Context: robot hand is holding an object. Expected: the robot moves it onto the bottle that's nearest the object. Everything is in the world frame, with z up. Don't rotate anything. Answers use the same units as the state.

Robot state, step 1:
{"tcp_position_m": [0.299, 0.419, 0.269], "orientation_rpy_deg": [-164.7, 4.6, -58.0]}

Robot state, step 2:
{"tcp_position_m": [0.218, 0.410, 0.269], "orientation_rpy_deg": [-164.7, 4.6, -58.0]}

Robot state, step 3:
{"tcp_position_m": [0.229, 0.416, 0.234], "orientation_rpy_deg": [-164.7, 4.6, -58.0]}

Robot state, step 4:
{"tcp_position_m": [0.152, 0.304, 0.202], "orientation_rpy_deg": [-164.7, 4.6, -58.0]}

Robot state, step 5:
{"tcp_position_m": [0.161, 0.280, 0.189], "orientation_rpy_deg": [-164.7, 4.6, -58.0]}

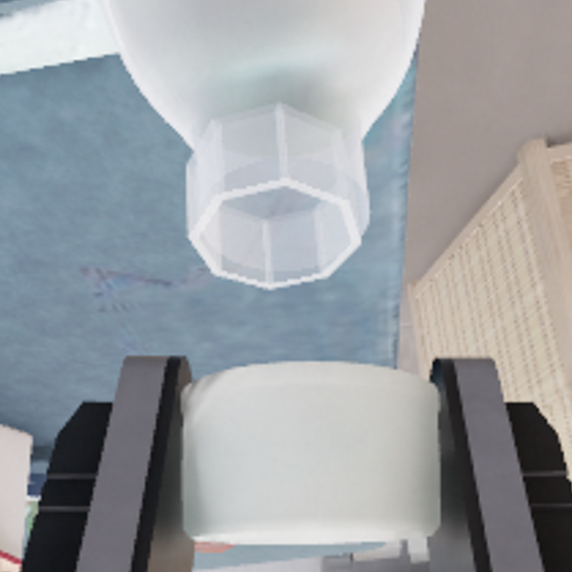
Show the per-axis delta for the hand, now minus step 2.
[-0.057, -0.130, -0.080]
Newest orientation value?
[-164.7, 4.6, -58.0]
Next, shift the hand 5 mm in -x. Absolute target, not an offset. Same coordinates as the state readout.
[0.156, 0.280, 0.189]
